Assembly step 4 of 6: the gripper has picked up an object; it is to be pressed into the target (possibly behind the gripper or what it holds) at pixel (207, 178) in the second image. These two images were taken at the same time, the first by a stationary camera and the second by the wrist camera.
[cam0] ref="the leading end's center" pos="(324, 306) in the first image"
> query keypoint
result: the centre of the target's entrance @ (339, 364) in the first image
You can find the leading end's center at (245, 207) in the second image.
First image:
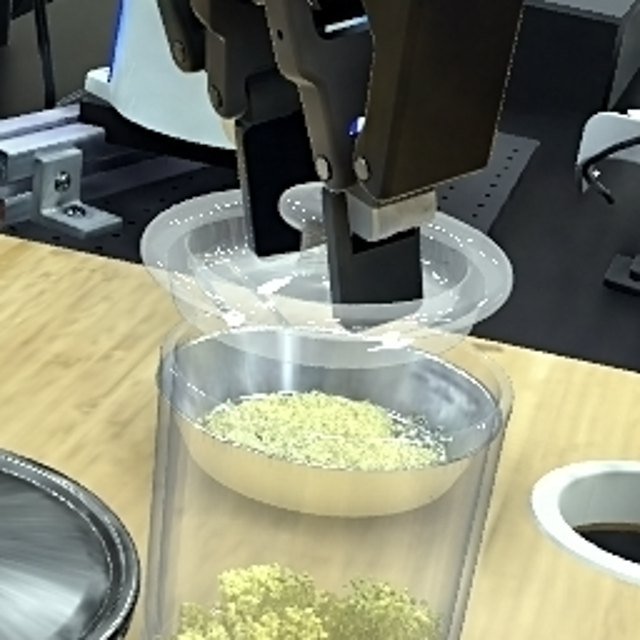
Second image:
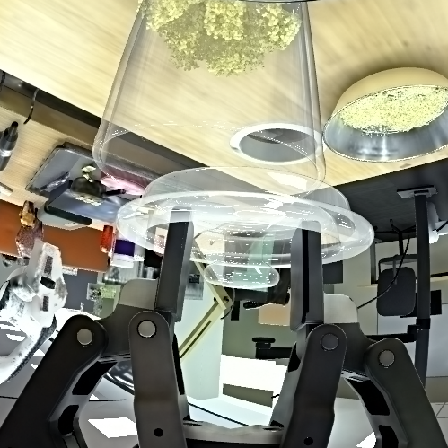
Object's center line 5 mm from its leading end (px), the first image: (325, 288)
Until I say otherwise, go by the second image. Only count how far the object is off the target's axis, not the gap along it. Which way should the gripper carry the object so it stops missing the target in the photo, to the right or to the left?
It should carry it to the left.
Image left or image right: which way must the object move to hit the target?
Image left
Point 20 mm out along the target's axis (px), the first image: (351, 287)
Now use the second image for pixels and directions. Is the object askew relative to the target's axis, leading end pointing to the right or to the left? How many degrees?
Right, 0.8 degrees
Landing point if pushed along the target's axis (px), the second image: (247, 184)
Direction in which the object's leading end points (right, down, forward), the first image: [-0.11, 0.89, 0.43]
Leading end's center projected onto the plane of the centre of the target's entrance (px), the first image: (319, 339)
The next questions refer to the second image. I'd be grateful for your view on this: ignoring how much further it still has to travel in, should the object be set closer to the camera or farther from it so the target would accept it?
closer
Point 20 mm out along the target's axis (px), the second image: (202, 231)
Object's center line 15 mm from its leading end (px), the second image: (243, 246)
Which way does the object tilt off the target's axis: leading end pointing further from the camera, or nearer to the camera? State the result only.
Further
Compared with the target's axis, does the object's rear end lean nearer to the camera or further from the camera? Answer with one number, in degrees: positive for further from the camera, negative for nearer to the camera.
-3.4
